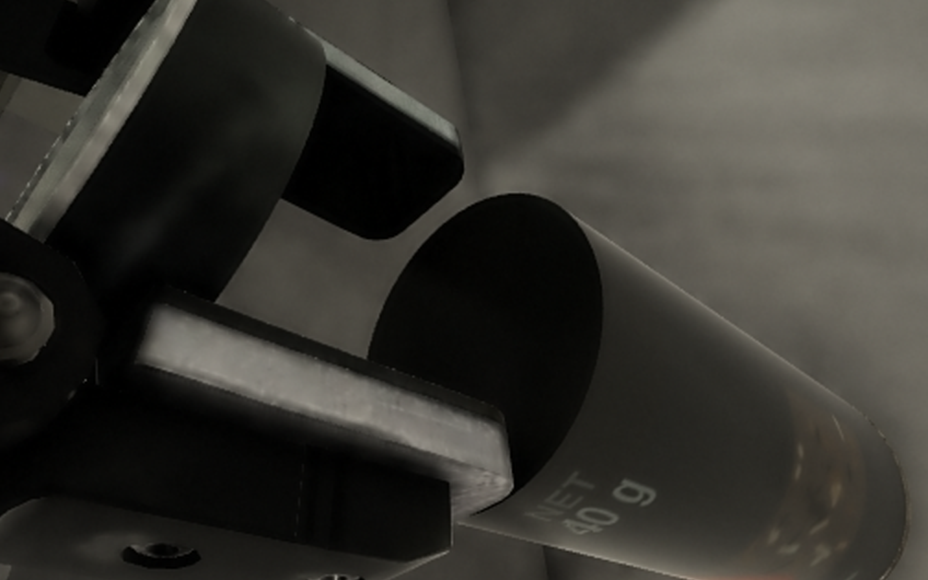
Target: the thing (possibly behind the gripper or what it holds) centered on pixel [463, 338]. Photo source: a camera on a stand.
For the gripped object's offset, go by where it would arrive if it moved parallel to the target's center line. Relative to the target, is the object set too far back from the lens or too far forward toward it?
Too far back from the lens, 4 mm.

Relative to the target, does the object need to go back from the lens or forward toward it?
Forward toward the lens, 4 mm.

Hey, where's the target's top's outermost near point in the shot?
[585, 397]

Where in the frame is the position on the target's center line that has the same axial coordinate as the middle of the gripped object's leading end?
[203, 217]

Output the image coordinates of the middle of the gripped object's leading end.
[199, 201]

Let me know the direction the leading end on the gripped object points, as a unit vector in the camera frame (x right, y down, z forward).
[0.71, 0.49, 0.51]

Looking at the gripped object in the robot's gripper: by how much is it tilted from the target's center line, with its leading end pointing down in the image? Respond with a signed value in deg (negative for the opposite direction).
3

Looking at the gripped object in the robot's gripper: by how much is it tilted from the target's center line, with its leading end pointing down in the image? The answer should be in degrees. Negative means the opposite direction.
3

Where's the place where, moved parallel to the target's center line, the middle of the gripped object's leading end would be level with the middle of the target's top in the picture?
[448, 320]
